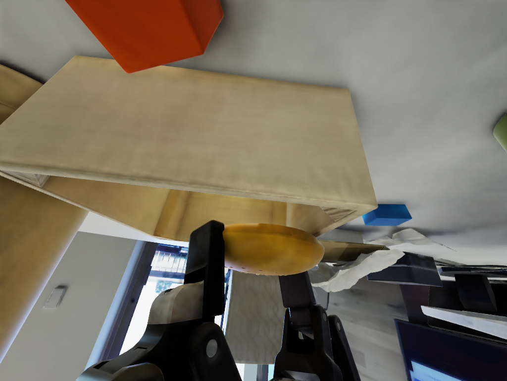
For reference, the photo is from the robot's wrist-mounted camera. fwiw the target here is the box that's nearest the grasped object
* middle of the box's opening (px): [211, 231]
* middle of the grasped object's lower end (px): [262, 238]
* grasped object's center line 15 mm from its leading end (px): [260, 263]
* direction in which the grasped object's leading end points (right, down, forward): [0.08, -0.89, 0.46]
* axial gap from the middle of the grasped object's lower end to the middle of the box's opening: 1.9 mm
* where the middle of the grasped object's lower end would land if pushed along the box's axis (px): [262, 235]
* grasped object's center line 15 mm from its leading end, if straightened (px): [260, 263]

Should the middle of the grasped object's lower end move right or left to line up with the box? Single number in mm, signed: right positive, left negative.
-33.6

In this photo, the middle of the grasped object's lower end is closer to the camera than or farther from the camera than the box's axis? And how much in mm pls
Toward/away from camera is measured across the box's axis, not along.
Can't tell exactly from this view: somewhere between 10.0 mm closer and 2.0 mm farther. A closer look or another angle would help.
